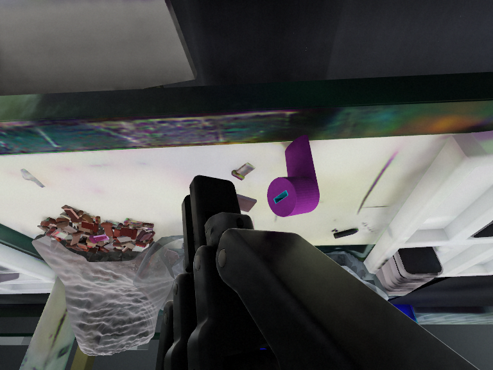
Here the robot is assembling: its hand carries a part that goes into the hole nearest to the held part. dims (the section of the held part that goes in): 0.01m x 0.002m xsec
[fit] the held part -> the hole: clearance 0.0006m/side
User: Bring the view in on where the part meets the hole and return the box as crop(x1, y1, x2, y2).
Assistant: crop(230, 150, 330, 250)
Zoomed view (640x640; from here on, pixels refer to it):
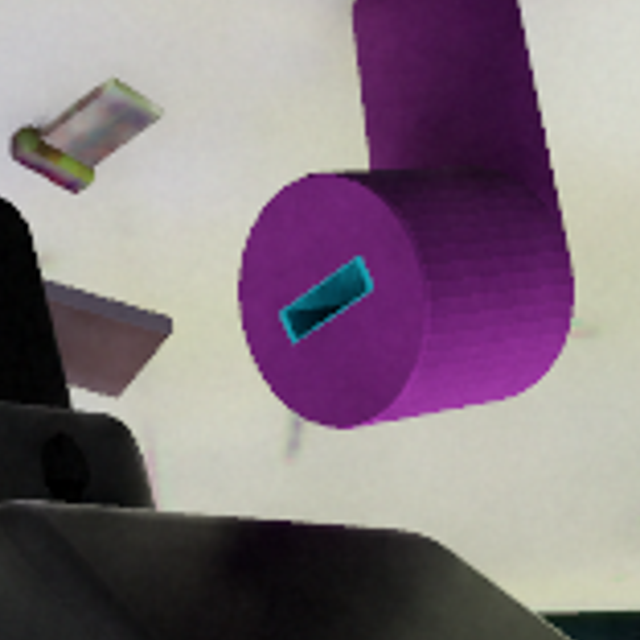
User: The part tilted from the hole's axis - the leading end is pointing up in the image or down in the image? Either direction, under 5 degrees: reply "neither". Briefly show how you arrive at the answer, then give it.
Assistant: Leading end at (145, 360)
10 mm back along its center line: (42, 330)
If it were straight, that would be at (53, 372)
The difference has a component of 43.2 px up in the image
At about 12.01 px/mm, that's 43.2 / 12.01 = 3.6 mm
Its tail end leans asin(3.6 / 10) = 21° that way, so its leading end points down in the image
=> Down
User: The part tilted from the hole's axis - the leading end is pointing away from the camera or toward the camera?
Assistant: Toward
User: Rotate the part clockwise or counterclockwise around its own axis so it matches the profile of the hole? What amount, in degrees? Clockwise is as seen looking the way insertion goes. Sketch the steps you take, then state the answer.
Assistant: Across its leading end, its midline runs from (144, 351) to (146, 369)
Matched to the hole, that would run from (145, 349) to (145, 370)
So it's rolled about 10° counterclockwise
=> Clockwise, 10 degrees
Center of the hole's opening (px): (325, 300)
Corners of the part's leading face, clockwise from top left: (172, 317), (174, 335), (119, 401), (117, 383)
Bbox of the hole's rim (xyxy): [284, 260, 369, 340]
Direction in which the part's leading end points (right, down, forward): [0.89, 0.28, 0.37]
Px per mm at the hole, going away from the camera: 7.5
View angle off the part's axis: 66 degrees
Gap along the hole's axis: 24.5 mm
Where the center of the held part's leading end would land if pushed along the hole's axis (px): (337, 334)
